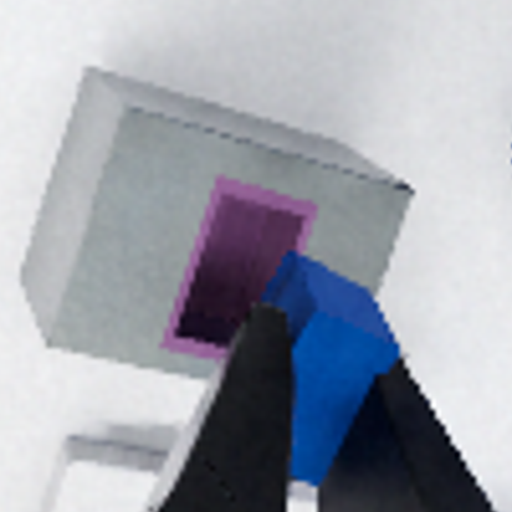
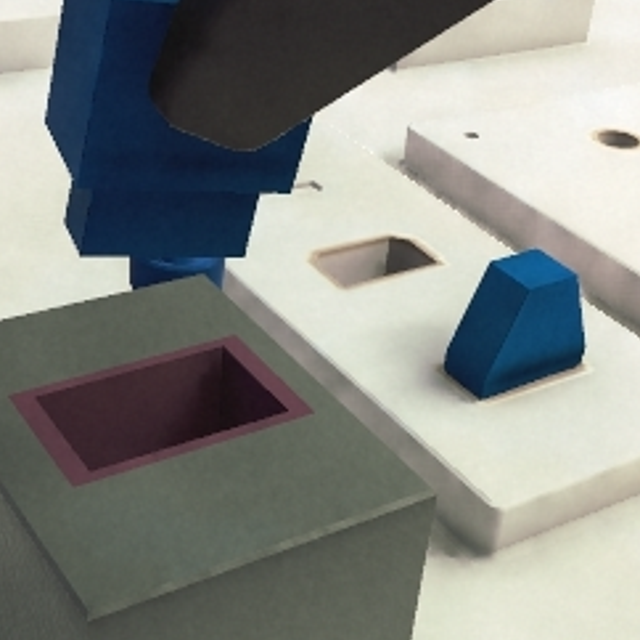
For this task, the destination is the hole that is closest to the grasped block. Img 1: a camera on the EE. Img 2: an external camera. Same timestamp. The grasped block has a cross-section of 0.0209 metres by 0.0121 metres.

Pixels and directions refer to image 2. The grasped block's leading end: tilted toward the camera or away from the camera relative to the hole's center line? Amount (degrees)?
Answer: away, 3 degrees

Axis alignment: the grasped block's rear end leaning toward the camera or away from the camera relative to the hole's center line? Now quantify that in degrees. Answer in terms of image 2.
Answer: toward, 3 degrees

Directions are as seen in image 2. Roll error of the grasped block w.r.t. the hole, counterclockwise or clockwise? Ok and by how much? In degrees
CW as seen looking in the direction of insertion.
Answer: clockwise, 8 degrees

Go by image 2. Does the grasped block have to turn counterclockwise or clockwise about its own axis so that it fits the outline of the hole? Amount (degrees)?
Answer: counterclockwise, 8 degrees

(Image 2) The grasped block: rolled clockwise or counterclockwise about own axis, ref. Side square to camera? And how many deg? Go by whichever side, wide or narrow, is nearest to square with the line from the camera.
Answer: counterclockwise, 25 degrees

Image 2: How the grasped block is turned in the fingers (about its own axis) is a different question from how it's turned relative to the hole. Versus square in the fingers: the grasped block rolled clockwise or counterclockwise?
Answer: clockwise
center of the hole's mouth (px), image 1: [240, 275]
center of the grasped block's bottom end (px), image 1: [284, 310]
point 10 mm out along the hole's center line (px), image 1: [259, 297]
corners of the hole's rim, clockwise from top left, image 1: [221, 192], [307, 216], [258, 355], [172, 335]
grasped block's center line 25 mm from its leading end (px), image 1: [314, 397]
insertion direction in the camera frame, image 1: [-0.32, -0.27, 0.91]
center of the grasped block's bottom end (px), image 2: [152, 234]
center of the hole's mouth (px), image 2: [162, 403]
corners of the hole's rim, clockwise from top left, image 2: [31, 396], [223, 345], [290, 411], [89, 471]
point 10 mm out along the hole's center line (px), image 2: [164, 323]
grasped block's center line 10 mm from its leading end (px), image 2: [173, 143]
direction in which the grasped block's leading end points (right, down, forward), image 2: [-0.27, 0.80, 0.54]
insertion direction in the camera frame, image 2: [-0.10, 0.84, 0.53]
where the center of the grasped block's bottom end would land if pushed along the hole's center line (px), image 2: [147, 410]
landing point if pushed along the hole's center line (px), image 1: [242, 264]

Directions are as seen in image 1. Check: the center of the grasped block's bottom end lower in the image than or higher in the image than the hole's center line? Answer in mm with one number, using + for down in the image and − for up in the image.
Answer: -1.9

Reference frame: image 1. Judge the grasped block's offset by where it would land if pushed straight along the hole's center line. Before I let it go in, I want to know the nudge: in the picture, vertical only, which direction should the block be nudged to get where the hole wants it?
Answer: Down
